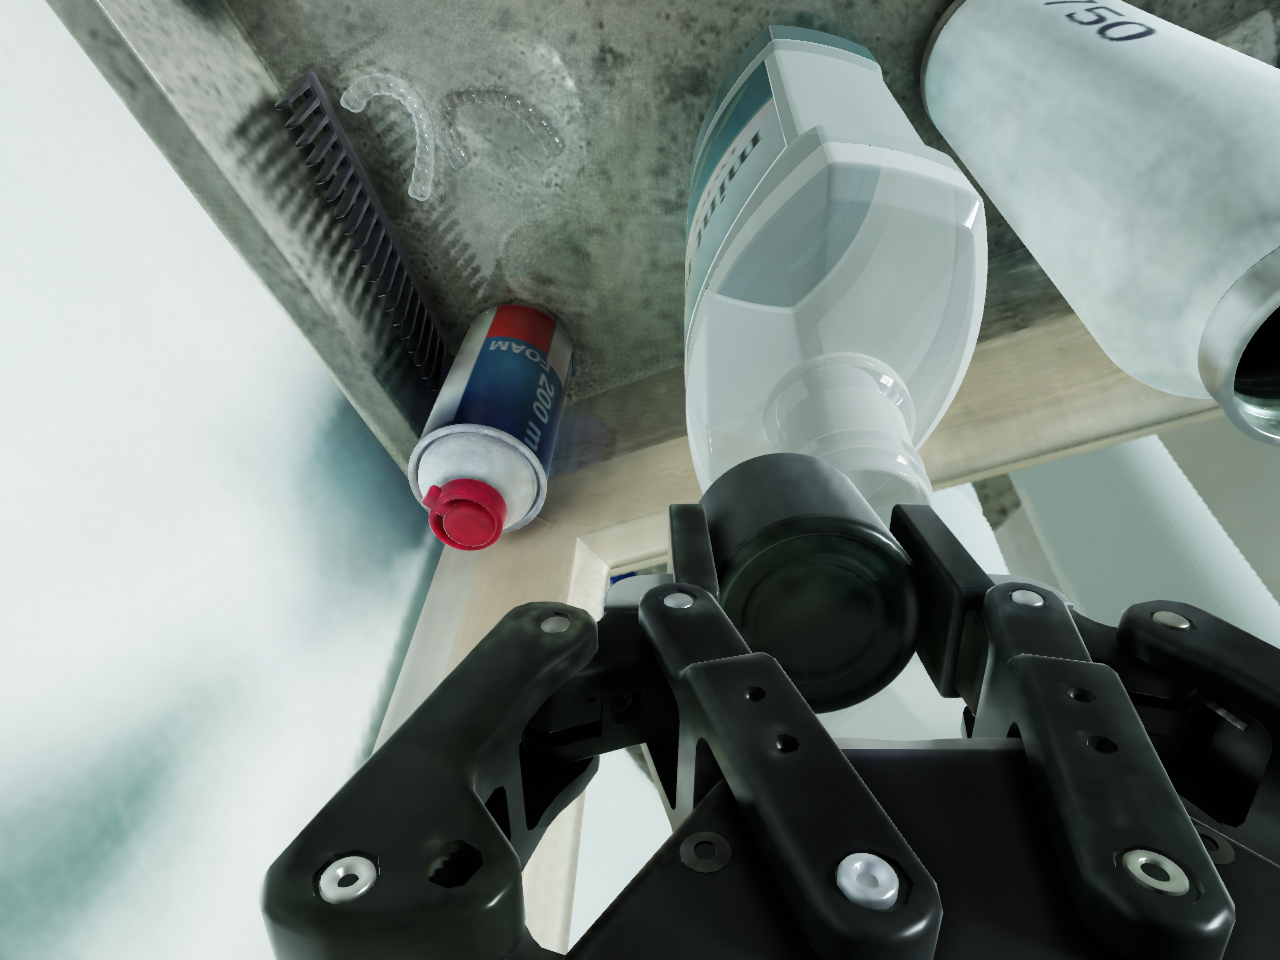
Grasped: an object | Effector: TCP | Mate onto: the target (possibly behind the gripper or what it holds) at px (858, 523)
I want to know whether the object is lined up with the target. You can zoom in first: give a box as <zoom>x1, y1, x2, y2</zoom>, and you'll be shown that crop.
<zoom>470, 300, 1040, 870</zoom>
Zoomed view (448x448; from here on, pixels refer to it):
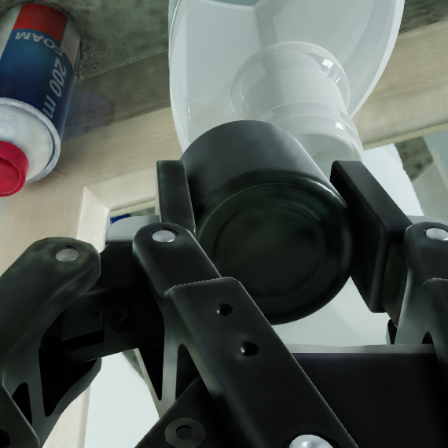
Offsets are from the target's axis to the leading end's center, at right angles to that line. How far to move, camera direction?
7.1 mm away from the camera.
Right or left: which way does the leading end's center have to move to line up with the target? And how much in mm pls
Right, 18.7 mm
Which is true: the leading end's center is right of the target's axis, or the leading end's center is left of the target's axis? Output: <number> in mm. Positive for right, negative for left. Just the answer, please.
-18.7
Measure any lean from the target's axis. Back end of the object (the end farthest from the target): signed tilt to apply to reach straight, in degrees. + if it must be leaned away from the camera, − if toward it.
20°
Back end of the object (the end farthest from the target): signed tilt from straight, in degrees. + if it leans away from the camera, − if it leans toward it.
-20°
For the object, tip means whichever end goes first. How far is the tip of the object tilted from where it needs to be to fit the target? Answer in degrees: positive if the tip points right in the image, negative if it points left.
-8°
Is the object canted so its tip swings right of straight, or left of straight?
Left
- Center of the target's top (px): (305, 175)
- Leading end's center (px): (242, 186)
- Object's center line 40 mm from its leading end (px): (271, 251)
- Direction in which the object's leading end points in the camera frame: [-0.01, -0.31, 0.95]
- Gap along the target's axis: 8.1 mm
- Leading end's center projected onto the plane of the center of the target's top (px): (240, 168)
